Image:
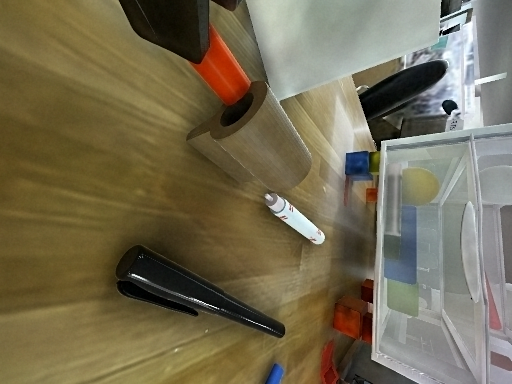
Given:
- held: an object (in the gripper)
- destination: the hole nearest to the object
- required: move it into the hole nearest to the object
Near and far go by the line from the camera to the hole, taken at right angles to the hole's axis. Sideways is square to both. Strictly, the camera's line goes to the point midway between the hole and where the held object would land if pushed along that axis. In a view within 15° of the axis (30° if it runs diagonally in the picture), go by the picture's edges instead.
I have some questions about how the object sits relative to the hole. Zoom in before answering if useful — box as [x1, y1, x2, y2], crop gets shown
[190, 50, 310, 170]
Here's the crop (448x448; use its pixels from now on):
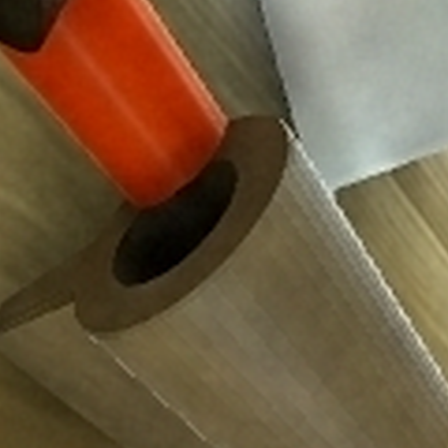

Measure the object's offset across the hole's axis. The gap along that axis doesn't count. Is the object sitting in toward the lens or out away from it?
out

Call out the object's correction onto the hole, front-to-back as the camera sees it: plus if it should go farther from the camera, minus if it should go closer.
-11 mm

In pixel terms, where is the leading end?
[178, 161]

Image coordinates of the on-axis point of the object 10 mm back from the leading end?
[117, 83]

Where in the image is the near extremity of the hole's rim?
[193, 251]

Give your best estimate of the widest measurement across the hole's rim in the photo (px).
166 px

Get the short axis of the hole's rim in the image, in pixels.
66 px

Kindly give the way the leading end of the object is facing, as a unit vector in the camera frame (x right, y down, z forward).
[0.57, 0.46, 0.68]

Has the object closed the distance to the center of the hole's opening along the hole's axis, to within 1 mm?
yes

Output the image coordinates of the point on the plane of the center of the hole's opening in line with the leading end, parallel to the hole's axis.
[179, 162]

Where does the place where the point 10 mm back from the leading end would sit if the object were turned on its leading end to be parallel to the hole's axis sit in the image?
[117, 83]
